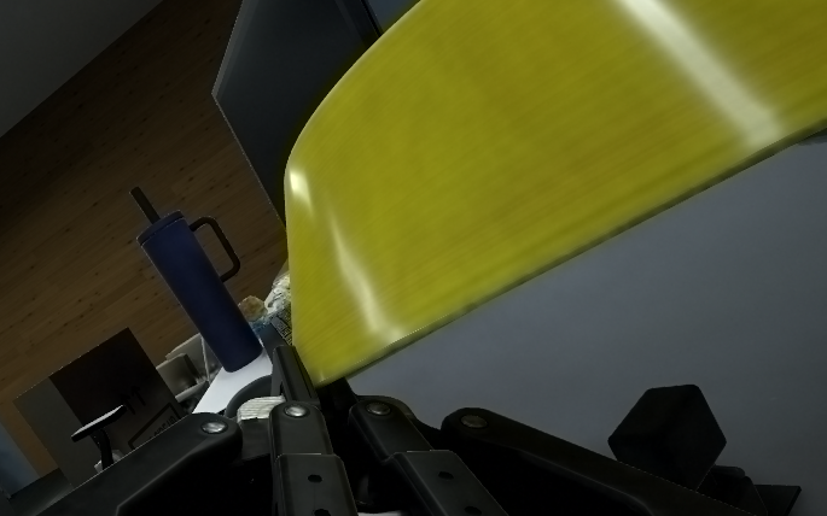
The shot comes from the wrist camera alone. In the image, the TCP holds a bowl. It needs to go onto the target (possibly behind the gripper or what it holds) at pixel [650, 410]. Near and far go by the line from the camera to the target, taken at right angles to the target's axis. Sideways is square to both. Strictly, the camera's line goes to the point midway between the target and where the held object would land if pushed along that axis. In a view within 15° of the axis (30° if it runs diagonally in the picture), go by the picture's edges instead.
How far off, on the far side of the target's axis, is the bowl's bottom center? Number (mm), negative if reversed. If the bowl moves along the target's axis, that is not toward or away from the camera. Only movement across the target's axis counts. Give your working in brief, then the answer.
Bottom at (576, 256), target at (650, 410)
Gap along the axis ≈ 53.3 mm
Pushed straight on, it lands at (658, 411)
Its miss has a component of 3.8 px to the near side
Scale that way ≈ 1.66 px/mm
Offset = 3.8 / 1.66 = 2.3 mm
Answer: -2.3
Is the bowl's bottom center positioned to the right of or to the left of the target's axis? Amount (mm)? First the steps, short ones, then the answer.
Bottom at (576, 256), target at (650, 410)
Gap along the axis ≈ 53.3 mm
Pushed straight on, it lands at (658, 411)
Its miss has a component of 6.4 px right
Scale that way ≈ 4.07 px/mm
Offset = 6.4 / 4.07 = 1.6 mm
Answer: 1.6 mm right
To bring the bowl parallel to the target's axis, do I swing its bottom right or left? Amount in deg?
2 deg left
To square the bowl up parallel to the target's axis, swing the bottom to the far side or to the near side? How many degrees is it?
15 deg to the far side
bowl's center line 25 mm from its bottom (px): (532, 181)
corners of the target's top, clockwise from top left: (644, 386), (697, 380), (657, 437), (603, 439)
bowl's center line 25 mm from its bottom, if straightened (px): (535, 179)
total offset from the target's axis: 2.8 mm
